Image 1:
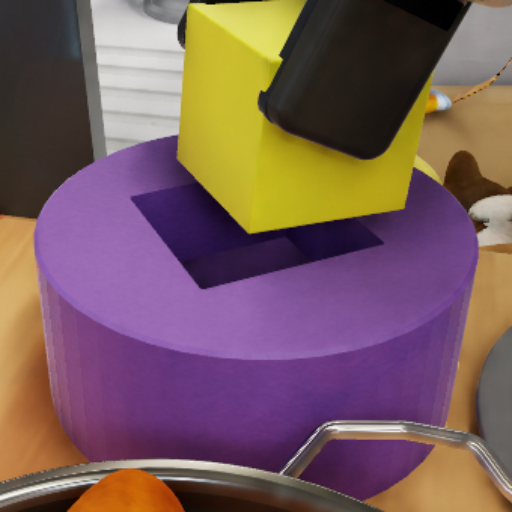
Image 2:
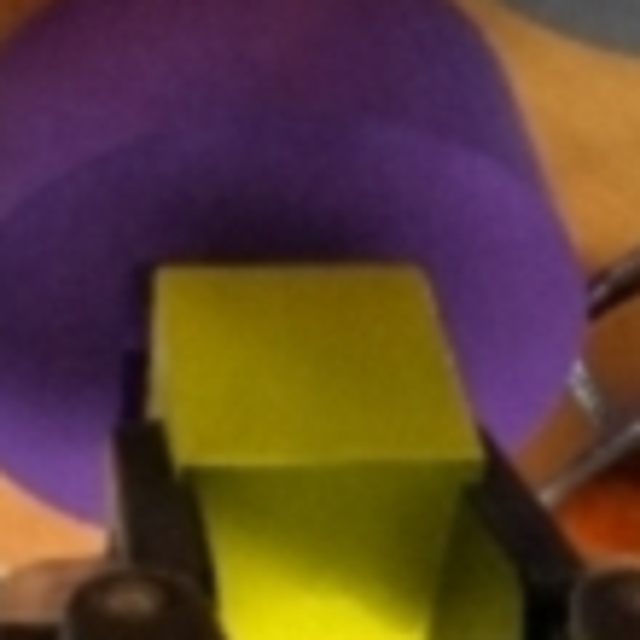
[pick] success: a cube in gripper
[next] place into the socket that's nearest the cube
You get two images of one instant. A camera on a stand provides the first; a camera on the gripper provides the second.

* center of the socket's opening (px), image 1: (250, 219)
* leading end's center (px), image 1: (286, 182)
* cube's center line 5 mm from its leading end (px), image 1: (289, 157)
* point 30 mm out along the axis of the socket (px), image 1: (255, 56)
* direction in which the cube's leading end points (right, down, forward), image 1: [-0.04, 0.85, 0.52]
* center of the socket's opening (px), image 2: (261, 363)
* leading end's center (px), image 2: (276, 364)
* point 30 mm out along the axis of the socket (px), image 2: (294, 580)
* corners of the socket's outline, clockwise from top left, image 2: (131, 261), (423, 263), (377, 453), (116, 452)
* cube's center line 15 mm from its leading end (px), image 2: (296, 464)
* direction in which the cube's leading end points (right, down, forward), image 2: [-0.02, -0.57, 0.82]
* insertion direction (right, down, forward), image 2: [-0.01, -0.64, 0.77]
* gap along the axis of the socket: 6 mm
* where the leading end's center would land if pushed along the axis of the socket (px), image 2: (270, 325)
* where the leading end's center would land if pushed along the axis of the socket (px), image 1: (284, 212)

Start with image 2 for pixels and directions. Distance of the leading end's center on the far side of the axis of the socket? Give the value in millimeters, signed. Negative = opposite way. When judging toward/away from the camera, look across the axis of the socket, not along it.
-6

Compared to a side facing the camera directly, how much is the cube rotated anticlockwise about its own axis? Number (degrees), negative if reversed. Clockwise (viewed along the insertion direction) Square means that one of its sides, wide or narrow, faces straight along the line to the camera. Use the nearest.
-13.4

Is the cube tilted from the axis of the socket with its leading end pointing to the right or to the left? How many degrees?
1.4° left

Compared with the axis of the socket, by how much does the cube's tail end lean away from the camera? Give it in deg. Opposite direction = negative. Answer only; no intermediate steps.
-4.5

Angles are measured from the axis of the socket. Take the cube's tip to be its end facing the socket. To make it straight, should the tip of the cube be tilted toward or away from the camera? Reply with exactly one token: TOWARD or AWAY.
TOWARD

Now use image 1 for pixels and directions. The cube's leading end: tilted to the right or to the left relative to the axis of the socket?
left

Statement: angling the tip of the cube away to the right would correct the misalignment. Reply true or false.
true

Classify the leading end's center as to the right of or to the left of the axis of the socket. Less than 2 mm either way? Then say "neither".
right
